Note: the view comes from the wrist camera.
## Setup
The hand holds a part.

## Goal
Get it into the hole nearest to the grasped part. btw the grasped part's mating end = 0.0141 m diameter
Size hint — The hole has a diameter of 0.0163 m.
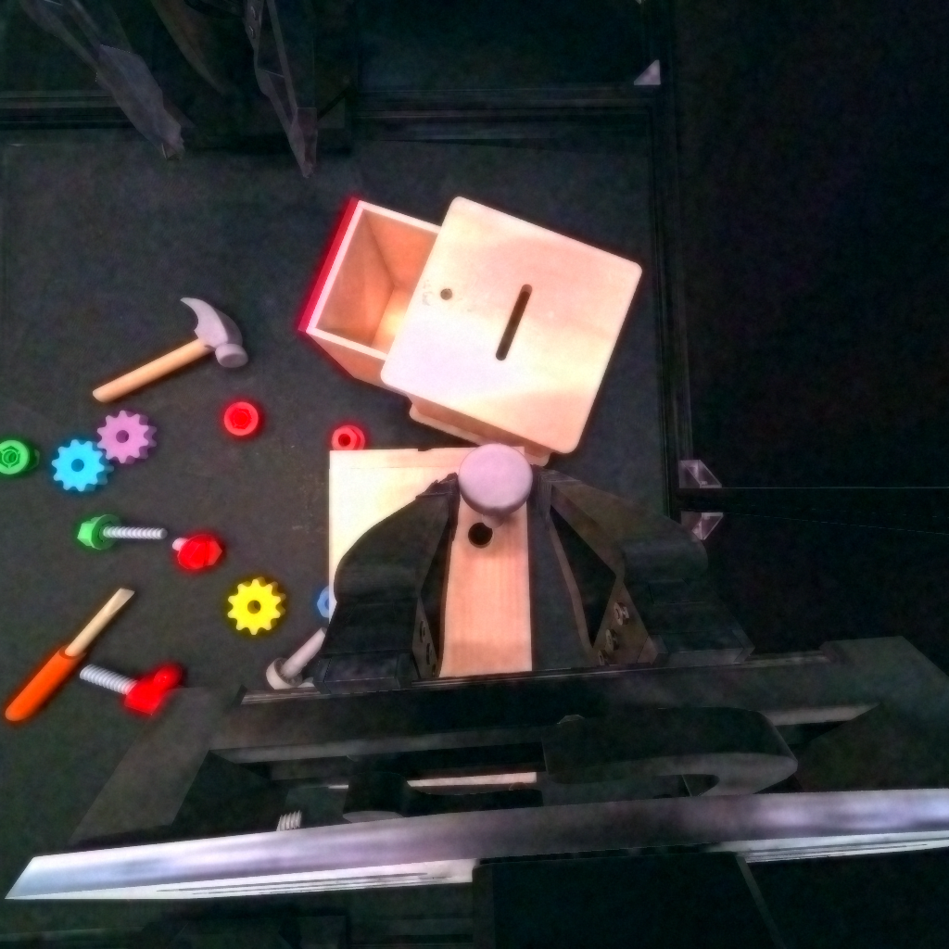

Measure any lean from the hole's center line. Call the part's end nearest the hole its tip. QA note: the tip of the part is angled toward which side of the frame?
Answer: Right
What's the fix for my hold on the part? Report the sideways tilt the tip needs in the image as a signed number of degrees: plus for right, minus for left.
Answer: -2°
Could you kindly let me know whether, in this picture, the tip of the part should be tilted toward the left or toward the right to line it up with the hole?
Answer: The tip should be tilted toward the left.
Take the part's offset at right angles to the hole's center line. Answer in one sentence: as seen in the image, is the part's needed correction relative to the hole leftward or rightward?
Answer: Its needed correction is leftward.
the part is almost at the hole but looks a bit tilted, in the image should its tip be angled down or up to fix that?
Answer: its tip should be angled up.
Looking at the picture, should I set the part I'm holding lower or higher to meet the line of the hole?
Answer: lower
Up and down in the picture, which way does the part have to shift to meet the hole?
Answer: Down
